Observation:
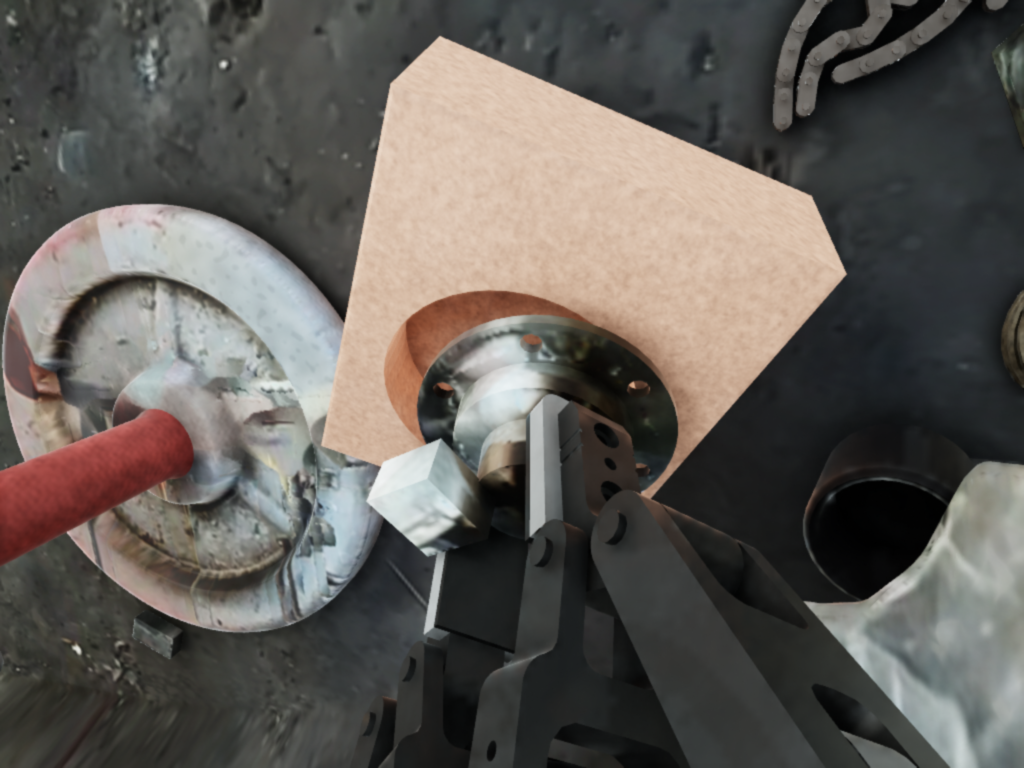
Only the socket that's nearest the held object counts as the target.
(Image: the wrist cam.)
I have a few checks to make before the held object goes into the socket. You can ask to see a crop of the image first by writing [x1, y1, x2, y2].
[190, 60, 810, 680]
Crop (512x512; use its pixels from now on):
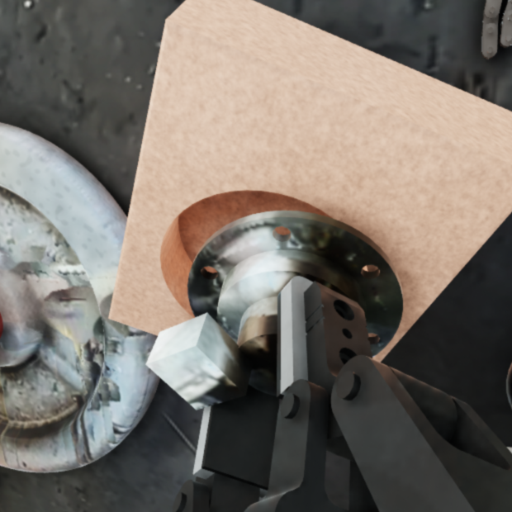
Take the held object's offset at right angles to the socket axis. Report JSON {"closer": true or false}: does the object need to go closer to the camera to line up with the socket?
{"closer": false}
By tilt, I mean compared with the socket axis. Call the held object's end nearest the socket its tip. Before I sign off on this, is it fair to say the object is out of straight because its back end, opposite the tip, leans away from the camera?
No
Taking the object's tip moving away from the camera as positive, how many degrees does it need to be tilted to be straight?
-2°
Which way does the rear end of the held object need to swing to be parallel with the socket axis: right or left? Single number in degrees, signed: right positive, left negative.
0
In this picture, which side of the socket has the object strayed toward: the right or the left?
It has strayed toward the right.
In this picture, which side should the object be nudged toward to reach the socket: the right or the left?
It should be nudged toward the left.
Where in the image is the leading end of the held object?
(293, 298)
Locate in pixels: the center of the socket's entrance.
(261, 279)
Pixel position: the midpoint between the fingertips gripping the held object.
(278, 351)
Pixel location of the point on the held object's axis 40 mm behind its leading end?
(277, 397)
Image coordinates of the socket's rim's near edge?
(277, 193)
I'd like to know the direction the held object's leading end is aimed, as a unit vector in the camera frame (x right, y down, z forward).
[0.15, -0.63, 0.76]
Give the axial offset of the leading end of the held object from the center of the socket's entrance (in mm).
10.3 mm
